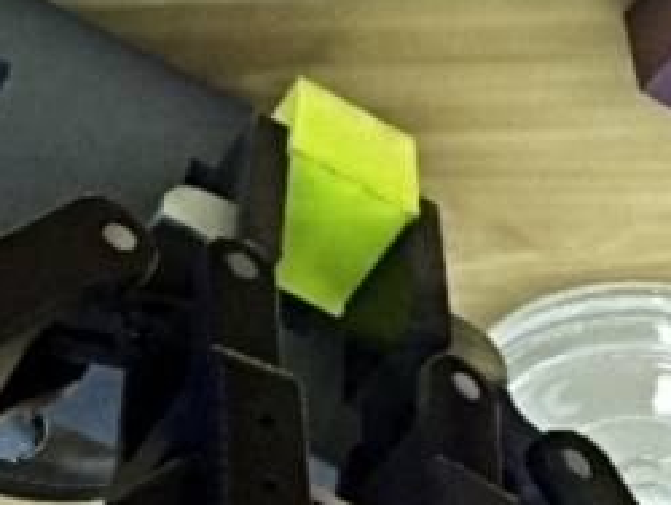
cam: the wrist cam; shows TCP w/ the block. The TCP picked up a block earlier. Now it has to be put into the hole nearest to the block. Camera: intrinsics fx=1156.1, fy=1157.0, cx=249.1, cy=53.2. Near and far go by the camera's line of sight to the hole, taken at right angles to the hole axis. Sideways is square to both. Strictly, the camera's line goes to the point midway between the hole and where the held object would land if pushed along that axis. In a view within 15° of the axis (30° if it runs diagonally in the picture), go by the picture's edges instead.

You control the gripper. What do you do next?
Tilt the block's tail end 8.5° toward the camera, pivoting on its leading end. Shift the block 0.55 cm left. Then guide it straight in.

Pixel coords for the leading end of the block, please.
(282, 244)

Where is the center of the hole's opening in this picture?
(246, 243)

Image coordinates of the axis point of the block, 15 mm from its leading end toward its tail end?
(323, 187)

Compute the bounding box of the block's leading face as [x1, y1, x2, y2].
[215, 176, 341, 319]

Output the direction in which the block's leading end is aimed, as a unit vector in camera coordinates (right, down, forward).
[-0.49, 0.76, 0.43]

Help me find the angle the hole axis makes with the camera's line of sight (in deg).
48.3

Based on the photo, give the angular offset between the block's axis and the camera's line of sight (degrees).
57.8

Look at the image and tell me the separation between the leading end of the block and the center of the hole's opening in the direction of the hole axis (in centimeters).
0.53

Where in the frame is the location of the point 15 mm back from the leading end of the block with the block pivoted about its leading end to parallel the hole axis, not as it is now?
(321, 194)

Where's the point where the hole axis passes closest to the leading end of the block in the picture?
(259, 226)

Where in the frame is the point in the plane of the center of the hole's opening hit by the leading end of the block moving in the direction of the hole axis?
(268, 261)
